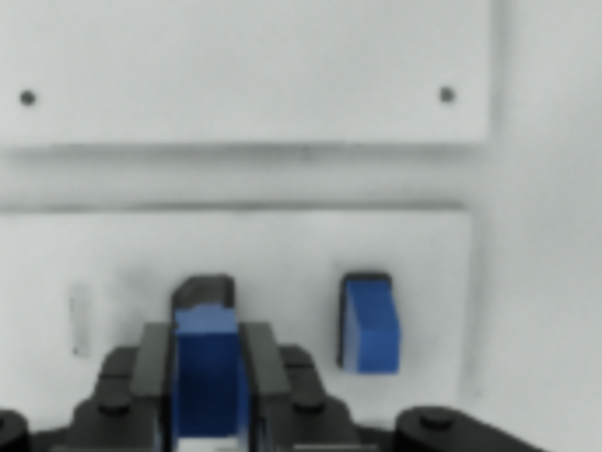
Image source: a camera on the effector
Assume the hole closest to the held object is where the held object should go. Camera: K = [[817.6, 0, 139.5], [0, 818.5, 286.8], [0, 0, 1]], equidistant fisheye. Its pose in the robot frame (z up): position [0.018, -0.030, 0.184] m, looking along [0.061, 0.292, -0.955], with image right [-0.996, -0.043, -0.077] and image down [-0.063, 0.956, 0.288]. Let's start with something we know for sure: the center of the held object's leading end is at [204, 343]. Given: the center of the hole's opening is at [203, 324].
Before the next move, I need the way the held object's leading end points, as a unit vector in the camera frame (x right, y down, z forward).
[0.06, -0.23, 0.97]

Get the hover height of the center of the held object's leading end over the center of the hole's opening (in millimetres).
5.4 mm

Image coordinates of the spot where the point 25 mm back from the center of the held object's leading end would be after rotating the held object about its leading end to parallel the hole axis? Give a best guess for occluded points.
[204, 389]

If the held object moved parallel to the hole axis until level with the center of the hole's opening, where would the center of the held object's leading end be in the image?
[204, 334]

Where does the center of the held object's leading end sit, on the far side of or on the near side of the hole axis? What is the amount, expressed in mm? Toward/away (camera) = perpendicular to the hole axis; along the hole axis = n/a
far side, 2.4 mm

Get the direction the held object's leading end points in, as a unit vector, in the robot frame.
[0.02, 0.06, -1.00]

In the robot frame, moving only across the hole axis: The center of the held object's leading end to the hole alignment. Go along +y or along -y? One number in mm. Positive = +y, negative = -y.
-2.4

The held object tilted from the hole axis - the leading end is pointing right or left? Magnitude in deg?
left, 1 degree

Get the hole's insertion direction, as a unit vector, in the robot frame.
[0.00, 0.00, -1.00]

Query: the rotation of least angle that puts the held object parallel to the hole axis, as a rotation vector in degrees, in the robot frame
[-3, 1, 0]

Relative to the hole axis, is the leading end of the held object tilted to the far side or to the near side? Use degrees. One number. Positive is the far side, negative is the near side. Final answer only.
3

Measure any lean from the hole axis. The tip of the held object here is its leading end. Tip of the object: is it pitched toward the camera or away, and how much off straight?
Away, 3°

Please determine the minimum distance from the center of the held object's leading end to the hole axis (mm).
2.5 mm
